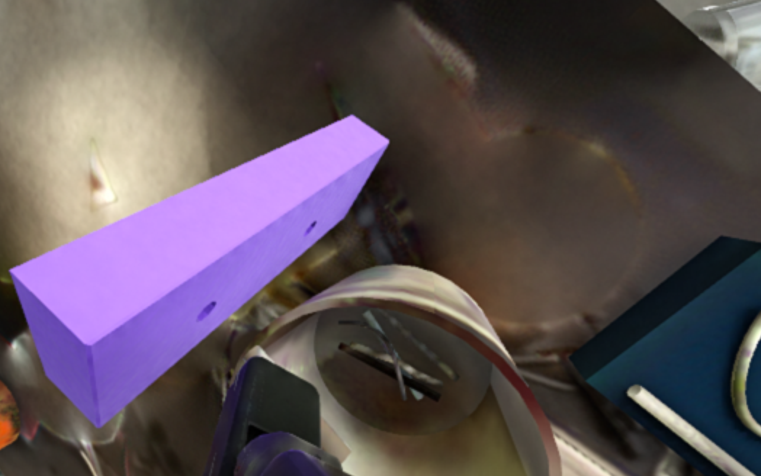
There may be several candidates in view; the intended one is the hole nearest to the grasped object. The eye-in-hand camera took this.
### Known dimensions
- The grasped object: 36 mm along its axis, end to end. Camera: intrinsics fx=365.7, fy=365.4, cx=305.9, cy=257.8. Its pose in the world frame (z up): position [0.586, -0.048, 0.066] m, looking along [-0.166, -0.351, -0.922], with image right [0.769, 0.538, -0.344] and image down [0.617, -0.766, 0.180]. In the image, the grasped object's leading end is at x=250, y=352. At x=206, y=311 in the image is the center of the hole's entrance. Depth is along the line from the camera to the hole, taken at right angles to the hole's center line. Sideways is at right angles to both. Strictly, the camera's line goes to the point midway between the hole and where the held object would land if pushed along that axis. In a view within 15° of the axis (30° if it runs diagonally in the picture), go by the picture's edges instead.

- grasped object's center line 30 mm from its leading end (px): x=326, y=438
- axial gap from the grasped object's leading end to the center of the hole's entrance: 16.9 mm
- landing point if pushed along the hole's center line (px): x=207, y=313
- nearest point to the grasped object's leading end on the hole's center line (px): x=250, y=350
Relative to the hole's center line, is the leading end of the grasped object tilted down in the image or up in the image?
up
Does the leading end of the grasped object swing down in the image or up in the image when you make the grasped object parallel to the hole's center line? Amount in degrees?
down, 7°
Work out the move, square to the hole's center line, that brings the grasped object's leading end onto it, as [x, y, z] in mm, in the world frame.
[0.0, 1.3, 1.3]
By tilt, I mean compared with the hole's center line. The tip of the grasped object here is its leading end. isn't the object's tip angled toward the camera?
no
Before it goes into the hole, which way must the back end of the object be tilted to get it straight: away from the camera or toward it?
The back end must be tilted 5° away from the camera.
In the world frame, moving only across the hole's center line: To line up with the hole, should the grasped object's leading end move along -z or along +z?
+z
